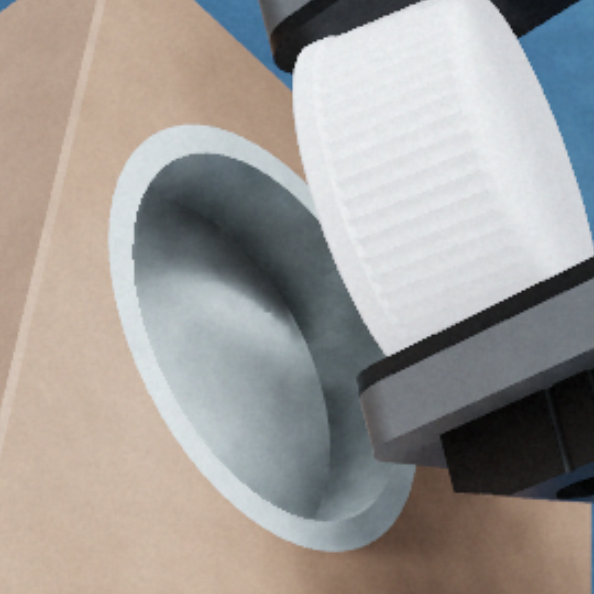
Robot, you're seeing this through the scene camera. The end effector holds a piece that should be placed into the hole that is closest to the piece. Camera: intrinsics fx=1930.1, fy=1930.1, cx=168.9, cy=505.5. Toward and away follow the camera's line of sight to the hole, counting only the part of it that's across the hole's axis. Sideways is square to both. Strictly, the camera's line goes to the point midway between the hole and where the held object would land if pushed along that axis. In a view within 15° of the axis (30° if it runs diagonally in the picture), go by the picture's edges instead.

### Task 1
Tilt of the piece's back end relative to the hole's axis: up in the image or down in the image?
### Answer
Down
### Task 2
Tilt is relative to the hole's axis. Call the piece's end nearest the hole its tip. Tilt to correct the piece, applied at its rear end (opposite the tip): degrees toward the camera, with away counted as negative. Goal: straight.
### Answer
13°
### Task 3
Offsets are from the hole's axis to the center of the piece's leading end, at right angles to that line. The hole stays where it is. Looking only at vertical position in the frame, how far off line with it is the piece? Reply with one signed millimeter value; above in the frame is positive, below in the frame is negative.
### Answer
+4.8 mm
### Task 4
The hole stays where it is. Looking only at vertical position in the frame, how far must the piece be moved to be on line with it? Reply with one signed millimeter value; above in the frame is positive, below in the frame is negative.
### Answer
-4.8 mm
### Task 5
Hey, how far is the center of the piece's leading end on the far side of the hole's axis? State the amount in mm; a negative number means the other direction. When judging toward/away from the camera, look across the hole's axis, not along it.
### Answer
-1.5
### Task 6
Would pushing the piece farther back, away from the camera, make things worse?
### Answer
No
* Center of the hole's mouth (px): (274, 333)
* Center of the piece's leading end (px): (375, 218)
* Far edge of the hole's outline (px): (362, 284)
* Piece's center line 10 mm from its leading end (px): (481, 177)
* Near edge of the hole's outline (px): (171, 391)
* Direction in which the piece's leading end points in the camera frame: [-0.86, 0.29, 0.41]
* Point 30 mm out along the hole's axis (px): (541, 193)
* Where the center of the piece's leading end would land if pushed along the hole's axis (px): (242, 292)
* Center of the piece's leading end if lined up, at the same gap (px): (408, 263)
